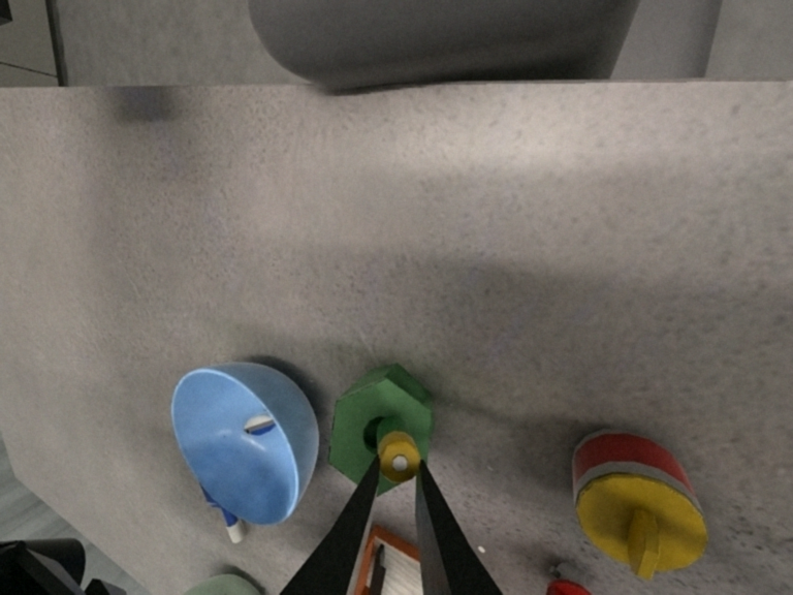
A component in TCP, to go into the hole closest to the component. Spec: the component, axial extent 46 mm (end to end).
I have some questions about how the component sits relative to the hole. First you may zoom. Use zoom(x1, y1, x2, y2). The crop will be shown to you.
zoom(340, 370, 450, 480)
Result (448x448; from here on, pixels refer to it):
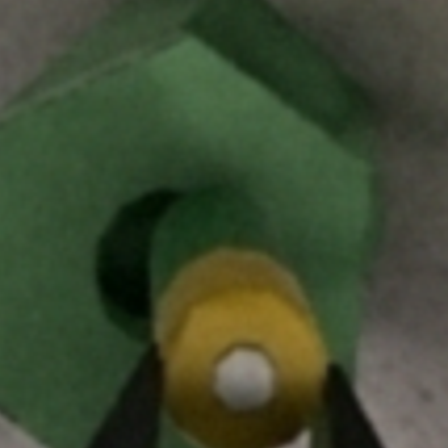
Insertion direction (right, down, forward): [-0.13, 0.22, 0.97]
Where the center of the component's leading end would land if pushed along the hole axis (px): (210, 244)
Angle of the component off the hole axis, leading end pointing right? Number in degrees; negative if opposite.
3
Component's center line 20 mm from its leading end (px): (225, 298)
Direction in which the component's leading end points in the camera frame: [-0.07, 0.12, 0.99]
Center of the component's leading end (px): (214, 250)
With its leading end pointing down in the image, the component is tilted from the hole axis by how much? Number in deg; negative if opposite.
-6
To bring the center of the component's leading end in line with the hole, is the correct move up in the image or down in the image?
Down
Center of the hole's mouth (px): (168, 267)
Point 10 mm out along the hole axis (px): (175, 281)
